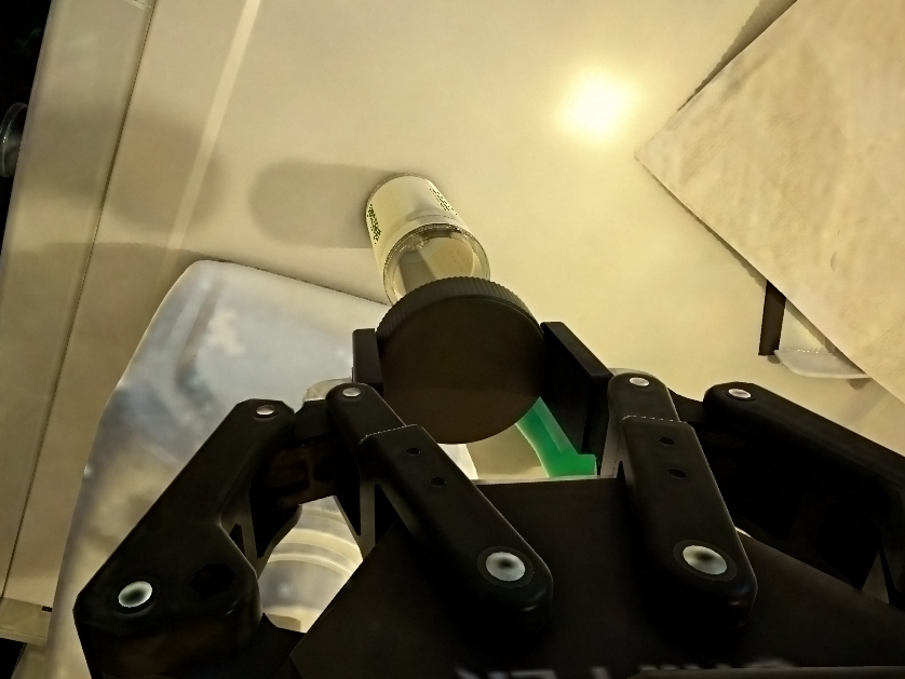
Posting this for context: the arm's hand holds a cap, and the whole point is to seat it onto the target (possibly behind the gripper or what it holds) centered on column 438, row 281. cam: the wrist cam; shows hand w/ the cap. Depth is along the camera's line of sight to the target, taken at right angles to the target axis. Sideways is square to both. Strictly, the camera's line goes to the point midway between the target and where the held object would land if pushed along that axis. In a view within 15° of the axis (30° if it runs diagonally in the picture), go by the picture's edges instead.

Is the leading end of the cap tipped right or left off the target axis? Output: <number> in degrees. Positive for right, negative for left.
1
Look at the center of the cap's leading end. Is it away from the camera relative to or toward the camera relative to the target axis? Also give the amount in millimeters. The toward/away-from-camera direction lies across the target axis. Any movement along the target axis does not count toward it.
Toward, 10 mm
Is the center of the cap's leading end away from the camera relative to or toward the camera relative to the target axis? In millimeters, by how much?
Toward, 10 mm
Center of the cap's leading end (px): (453, 353)
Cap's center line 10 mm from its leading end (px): (460, 370)
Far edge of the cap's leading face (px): (482, 413)
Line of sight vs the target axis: 25 degrees
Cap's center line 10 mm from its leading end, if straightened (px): (461, 370)
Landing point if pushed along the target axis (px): (416, 267)
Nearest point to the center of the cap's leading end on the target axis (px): (482, 370)
